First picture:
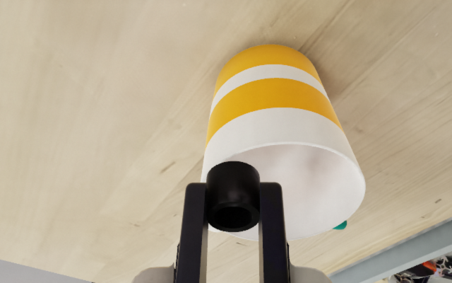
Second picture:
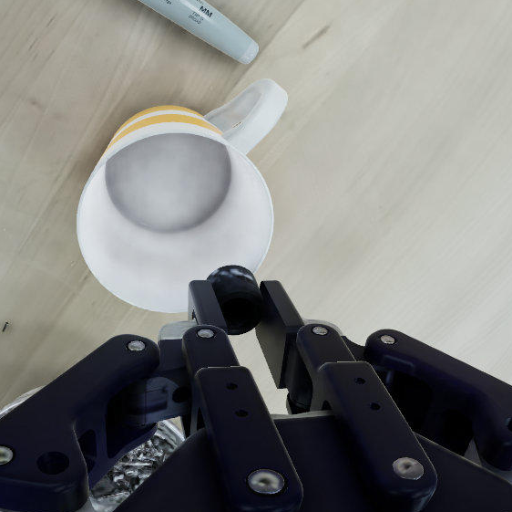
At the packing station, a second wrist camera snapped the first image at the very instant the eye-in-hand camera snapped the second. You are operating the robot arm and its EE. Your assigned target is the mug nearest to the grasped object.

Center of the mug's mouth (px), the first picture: [279, 200]
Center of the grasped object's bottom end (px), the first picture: [233, 179]
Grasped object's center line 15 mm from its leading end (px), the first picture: [233, 212]
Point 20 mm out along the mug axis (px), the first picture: [285, 242]
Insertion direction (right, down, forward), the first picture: [0.01, -0.69, 0.73]
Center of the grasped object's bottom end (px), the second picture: [230, 288]
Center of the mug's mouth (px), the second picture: [176, 228]
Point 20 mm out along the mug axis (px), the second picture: [179, 252]
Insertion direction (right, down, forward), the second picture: [-0.03, -0.42, 0.90]
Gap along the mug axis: 5.8 mm
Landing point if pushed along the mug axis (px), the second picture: [227, 281]
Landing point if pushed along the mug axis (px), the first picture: [233, 168]
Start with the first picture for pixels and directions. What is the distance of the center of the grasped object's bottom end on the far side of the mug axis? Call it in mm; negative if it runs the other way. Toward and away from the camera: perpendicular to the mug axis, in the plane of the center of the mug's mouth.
-23.4
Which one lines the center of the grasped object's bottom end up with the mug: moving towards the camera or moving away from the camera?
Away
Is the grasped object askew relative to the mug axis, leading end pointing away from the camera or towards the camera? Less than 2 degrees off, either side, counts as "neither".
neither
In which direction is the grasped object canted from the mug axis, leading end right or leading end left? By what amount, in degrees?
0.0 degrees
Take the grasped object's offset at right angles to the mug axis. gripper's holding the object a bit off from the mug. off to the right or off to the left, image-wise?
to the left
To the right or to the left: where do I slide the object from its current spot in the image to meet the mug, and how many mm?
To the right, 18.3 mm
